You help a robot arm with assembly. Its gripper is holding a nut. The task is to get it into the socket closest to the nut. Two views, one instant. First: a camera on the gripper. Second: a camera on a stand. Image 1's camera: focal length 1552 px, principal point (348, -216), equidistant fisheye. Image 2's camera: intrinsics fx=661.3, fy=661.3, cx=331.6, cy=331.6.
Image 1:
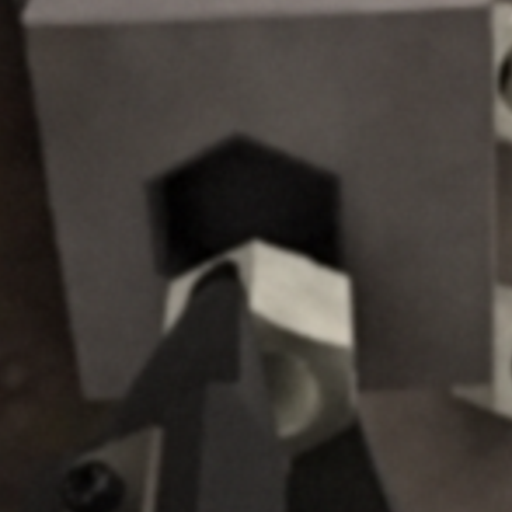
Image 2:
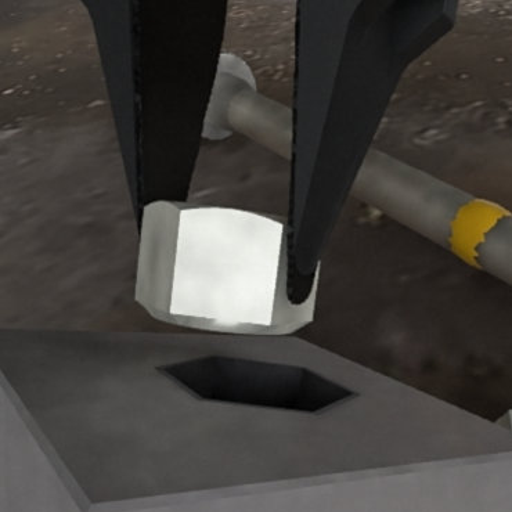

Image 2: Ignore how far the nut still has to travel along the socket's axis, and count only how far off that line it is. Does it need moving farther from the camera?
No.

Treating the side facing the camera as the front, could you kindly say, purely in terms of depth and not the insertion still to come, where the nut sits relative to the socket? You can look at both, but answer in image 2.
Behind it

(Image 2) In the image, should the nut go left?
No

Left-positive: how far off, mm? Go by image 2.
5.5 mm

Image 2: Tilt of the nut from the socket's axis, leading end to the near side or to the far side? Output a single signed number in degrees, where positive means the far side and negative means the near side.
-3

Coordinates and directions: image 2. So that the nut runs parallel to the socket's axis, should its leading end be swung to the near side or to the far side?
far side
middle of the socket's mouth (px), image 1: (245, 226)
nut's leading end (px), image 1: (263, 312)
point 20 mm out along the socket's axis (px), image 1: (237, 332)
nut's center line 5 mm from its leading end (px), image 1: (262, 340)
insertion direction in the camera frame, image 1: [-0.02, -0.30, 0.95]
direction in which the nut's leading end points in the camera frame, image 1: [-0.01, -0.35, 0.94]
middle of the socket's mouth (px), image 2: (259, 381)
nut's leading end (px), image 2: (223, 321)
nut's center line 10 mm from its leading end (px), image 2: (232, 244)
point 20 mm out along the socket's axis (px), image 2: (284, 216)
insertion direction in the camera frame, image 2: [-0.16, 0.97, 0.17]
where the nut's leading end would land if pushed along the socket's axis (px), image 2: (217, 363)
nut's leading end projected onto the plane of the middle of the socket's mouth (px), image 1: (265, 283)

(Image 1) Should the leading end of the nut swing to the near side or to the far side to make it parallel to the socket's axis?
far side

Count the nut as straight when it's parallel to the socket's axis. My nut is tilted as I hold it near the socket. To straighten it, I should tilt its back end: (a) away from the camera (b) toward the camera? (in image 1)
b

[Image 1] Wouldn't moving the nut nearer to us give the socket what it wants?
Yes

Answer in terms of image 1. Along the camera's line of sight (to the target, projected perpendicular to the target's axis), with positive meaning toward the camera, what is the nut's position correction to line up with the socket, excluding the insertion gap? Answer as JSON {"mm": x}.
{"mm": 8.0}
